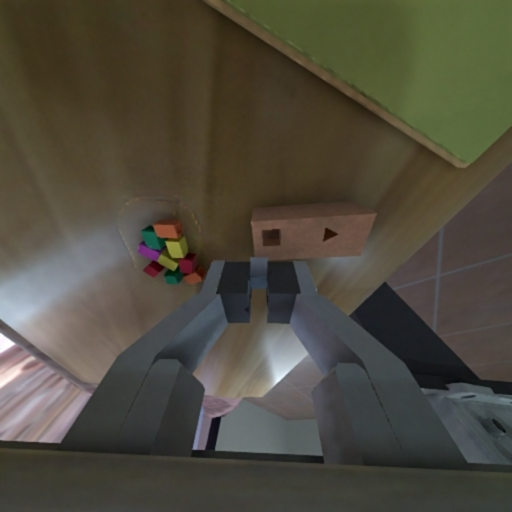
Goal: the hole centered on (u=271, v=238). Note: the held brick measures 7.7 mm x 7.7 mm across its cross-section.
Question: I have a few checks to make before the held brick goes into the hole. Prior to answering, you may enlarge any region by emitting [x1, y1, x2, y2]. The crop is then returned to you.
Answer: [220, 230, 320, 330]
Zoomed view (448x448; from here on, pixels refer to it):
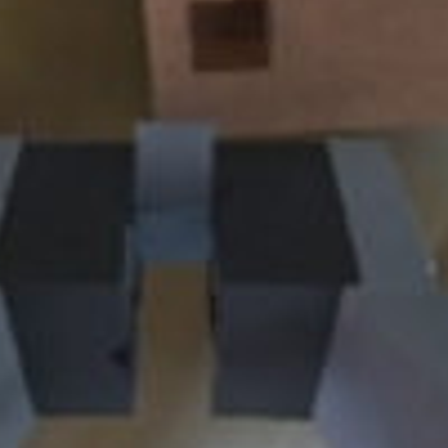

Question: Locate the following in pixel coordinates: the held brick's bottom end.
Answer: (175, 151)

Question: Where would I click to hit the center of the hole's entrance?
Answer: (230, 36)

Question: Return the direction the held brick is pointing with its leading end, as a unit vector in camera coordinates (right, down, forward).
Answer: [0.03, -0.63, 0.77]

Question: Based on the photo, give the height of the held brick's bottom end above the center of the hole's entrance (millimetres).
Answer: 7

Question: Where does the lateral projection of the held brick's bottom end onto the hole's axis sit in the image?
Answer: (234, 70)

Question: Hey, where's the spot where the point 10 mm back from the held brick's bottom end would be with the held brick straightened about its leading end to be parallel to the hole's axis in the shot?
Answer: (174, 220)

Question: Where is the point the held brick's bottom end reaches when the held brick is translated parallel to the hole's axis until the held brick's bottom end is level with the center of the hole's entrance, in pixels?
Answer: (176, 112)

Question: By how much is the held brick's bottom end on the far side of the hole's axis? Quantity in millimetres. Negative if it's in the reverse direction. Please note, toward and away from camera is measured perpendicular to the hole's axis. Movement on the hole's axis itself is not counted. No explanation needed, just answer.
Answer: 9

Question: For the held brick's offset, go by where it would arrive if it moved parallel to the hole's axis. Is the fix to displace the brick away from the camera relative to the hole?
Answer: No

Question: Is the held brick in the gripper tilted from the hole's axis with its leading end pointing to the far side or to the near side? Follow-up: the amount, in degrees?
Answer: 5° to the near side

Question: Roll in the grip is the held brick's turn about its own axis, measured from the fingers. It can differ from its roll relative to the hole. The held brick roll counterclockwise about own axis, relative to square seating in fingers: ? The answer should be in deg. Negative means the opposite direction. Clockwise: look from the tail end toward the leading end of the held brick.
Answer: 1
